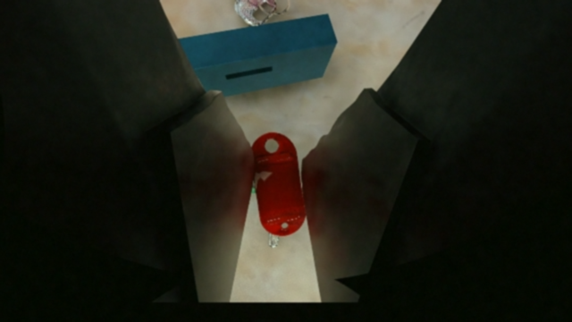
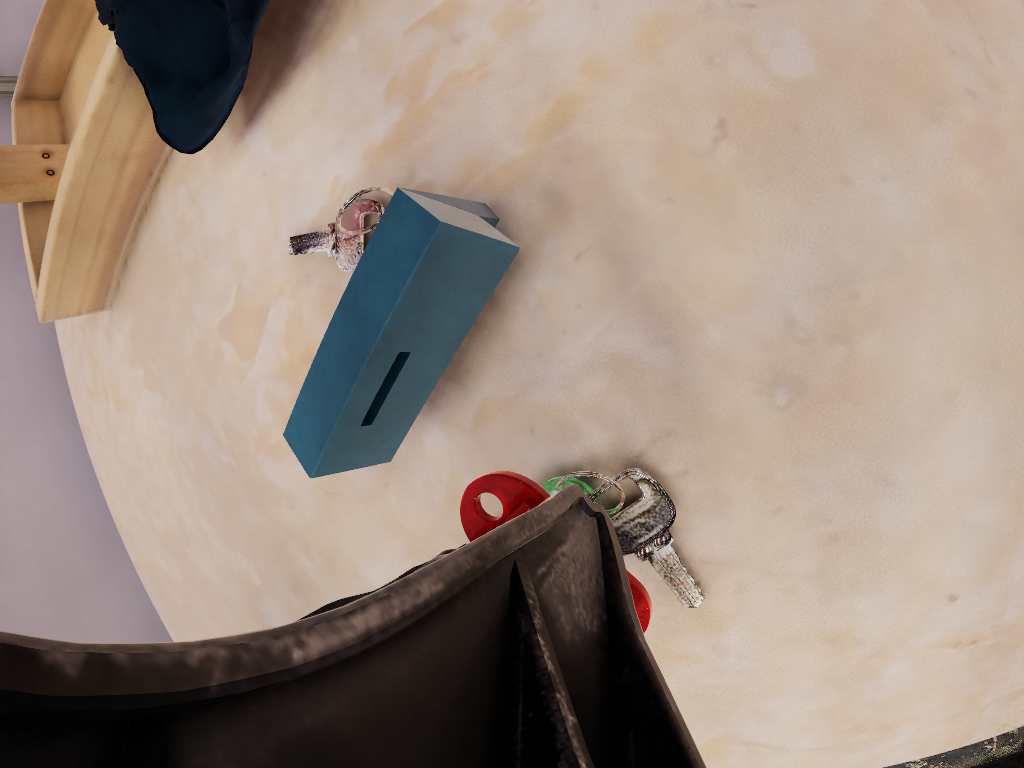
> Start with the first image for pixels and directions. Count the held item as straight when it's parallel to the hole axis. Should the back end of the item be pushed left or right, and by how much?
Right, 5°
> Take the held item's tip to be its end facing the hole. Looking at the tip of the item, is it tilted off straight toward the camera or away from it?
Toward
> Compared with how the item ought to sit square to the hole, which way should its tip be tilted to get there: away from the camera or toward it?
Away from the camera
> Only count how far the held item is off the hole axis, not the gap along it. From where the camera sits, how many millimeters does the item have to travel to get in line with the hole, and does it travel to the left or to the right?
2.4 mm, to the left
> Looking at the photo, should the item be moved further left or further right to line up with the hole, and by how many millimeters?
Further left, 2.4 mm
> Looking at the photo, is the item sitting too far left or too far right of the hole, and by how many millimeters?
Too far right, 2.4 mm
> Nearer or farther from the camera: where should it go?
farther
